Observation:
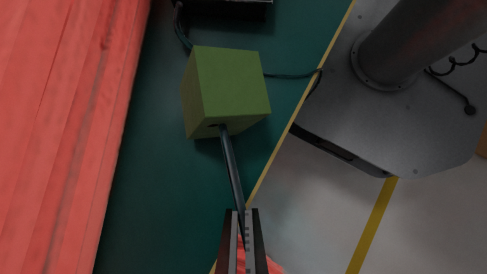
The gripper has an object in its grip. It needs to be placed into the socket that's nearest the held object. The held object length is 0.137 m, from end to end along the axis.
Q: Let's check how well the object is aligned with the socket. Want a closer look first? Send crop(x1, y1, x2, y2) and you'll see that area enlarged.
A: crop(170, 90, 270, 190)
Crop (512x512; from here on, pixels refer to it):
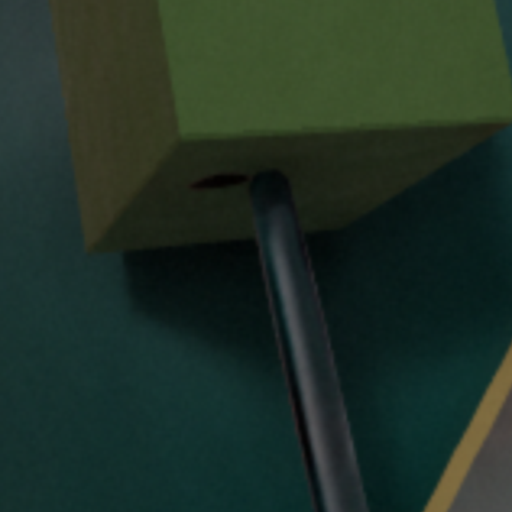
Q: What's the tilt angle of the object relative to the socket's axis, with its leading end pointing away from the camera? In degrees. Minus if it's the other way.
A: 4
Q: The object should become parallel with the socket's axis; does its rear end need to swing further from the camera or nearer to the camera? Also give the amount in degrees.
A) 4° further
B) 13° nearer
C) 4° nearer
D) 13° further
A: A
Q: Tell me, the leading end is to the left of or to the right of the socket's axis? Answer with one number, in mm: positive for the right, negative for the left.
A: 6.2
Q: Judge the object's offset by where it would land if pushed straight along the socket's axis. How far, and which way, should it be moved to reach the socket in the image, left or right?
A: 6.2 mm left
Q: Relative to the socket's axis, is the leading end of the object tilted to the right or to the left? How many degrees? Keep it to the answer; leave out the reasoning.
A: 2° left
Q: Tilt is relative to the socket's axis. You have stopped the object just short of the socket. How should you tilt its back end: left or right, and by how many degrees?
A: Left, 2°
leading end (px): (266, 174)
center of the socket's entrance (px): (219, 182)
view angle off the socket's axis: 76°
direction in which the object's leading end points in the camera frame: [-0.23, -0.95, 0.23]
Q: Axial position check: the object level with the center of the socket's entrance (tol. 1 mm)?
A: yes
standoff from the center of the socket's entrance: 0.6 mm
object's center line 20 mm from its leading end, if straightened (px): (294, 326)
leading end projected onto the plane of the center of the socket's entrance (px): (266, 170)
